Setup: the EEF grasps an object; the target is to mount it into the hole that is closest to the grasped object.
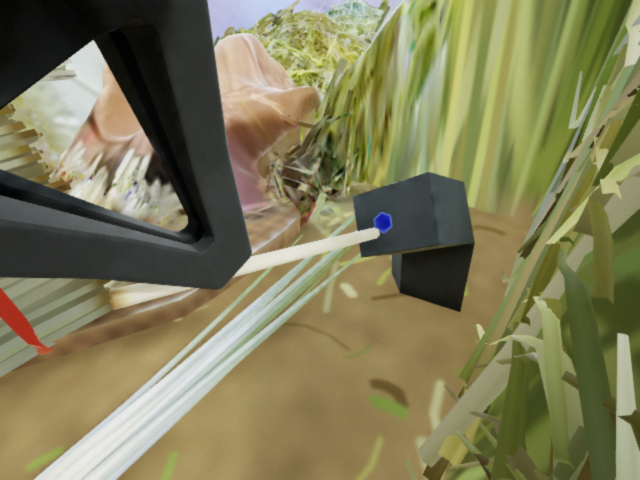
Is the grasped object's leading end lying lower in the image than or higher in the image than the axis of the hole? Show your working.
Leading end at (375, 232), hole at (382, 222)
Gap along the axis ≈ 3.3 mm
Pushed straight in, it lands at (379, 232)
Its miss has a component of 10.2 px down in the image
Scale that way ≈ 2.28 px/mm
Offset = 10.2 / 2.28 = 4.5 mm
Answer: lower
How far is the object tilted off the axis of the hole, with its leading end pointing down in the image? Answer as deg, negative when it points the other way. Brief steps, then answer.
Leading end at (375, 232)
50 mm back along its center line: (282, 256)
If it were straight, that would be at (287, 233)
The difference has a component of 24.0 px down in the image
At about 3.03 px/mm, that's 24.0 / 3.03 = 7.9 mm
Its tail end leans asin(7.9 / 50) = 9° that way, so its leading end points up in the image
Answer: -9
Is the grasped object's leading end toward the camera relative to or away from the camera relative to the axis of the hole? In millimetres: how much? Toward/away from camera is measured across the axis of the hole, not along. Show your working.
Leading end at (375, 232), hole at (382, 222)
Gap along the axis ≈ 3.3 mm
Pushed straight in, it lands at (379, 232)
Its miss has a component of 2.8 px away from the camera
Scale that way ≈ 1.94 px/mm
Offset = 2.8 / 1.94 = 1.4 mm
Answer: away, 1.4 mm
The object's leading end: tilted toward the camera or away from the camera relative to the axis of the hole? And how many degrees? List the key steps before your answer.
If it were straight, the object would be seen about 34° from end-on
It's seen about 39° from end-on
Its tail end leans 39 - 34 = 5° away from the camera, so its leading end points toward the camera
Answer: toward, 5°
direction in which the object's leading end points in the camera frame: [0.73, -0.17, 0.66]
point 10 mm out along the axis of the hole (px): (369, 222)
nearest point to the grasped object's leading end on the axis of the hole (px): (378, 222)
